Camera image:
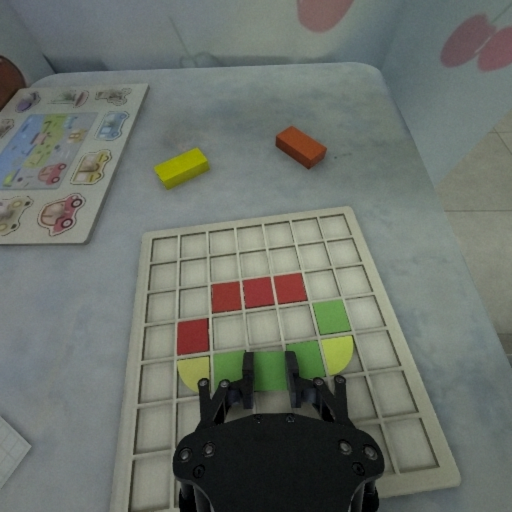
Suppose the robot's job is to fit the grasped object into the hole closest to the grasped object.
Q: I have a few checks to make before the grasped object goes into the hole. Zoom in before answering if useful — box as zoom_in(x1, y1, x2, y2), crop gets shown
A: zoom_in(220, 320, 320, 420)
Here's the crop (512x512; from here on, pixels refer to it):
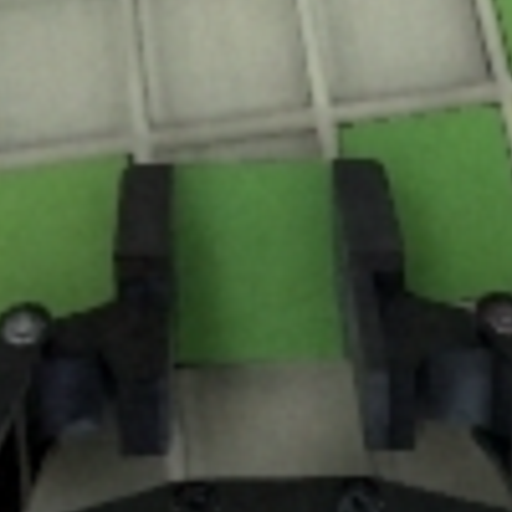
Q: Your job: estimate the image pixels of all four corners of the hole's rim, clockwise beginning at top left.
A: (150, 150), (318, 126), (351, 320), (171, 346)
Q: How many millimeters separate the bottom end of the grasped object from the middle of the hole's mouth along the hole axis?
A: Hard to tell when looking along the axis: about 0 to 8 mm. A side view would settle it.
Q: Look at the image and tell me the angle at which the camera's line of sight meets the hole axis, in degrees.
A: 2 deg
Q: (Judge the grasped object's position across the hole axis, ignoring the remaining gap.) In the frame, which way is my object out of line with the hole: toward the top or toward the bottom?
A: bottom
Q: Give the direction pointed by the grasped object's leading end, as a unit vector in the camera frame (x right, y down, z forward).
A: [0.03, 0.38, 0.92]
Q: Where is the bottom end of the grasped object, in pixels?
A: (253, 255)
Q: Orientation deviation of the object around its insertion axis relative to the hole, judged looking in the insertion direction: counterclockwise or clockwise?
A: clockwise
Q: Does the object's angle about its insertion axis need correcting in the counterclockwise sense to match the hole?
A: Yes.
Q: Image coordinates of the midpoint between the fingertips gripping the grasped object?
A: (253, 223)
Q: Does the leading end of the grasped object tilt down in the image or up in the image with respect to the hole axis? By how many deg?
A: Unclear from this view: probably between 25 deg up and 18 deg down. I'd look again from closer, or from another side.
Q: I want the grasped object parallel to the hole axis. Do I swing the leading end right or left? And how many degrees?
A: Hard to tell from this view: somewhere between 38 deg left and 10 deg right. A closer look or another angle would help.
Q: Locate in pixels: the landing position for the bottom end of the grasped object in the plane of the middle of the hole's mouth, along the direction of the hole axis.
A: (253, 255)
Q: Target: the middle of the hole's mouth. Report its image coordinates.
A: (247, 232)
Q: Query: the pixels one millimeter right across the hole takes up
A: 6.6
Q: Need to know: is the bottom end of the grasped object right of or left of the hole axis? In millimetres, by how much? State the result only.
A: Right, 0.8 mm
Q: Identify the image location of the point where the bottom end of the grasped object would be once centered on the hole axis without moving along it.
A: (247, 233)
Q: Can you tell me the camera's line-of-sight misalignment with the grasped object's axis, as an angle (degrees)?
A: 6 deg
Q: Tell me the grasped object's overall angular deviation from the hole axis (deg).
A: 3 deg
